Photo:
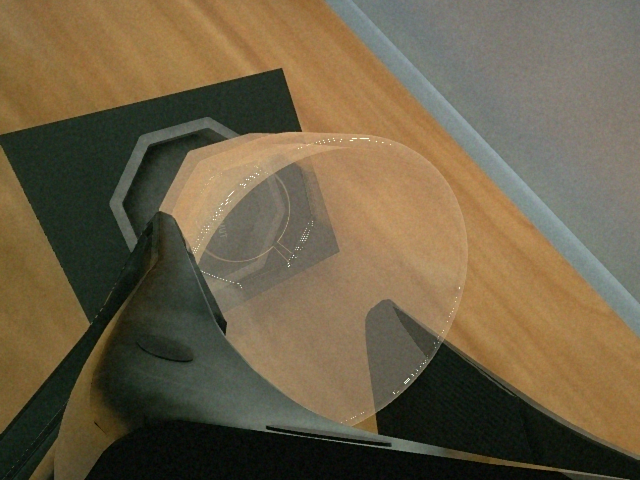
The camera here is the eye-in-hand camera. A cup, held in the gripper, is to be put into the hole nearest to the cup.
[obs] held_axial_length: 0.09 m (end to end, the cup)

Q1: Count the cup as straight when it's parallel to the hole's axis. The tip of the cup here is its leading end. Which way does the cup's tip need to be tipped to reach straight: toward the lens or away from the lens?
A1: Toward the lens, by 6°.

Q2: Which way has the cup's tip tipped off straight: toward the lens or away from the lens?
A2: Away from the lens, by 6°.

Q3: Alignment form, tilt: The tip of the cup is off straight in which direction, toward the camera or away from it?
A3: The tip is off straight by 6° away from the camera.

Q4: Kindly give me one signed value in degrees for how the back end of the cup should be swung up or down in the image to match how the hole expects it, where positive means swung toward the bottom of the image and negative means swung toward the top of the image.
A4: -15°

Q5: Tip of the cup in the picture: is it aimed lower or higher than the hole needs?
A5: higher

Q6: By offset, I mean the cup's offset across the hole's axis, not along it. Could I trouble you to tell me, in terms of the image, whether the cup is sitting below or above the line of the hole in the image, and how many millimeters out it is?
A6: Below, 2.7 mm

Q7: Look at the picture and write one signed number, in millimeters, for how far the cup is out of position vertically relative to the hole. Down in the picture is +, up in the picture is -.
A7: +2.7 mm

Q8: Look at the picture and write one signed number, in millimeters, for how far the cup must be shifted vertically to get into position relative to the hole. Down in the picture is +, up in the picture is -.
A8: -2.7 mm

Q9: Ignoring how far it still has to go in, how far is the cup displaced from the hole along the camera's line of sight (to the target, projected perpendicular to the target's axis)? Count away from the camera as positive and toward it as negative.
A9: +7.3 mm

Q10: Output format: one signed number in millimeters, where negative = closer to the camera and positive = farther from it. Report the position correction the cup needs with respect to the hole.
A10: -7.3
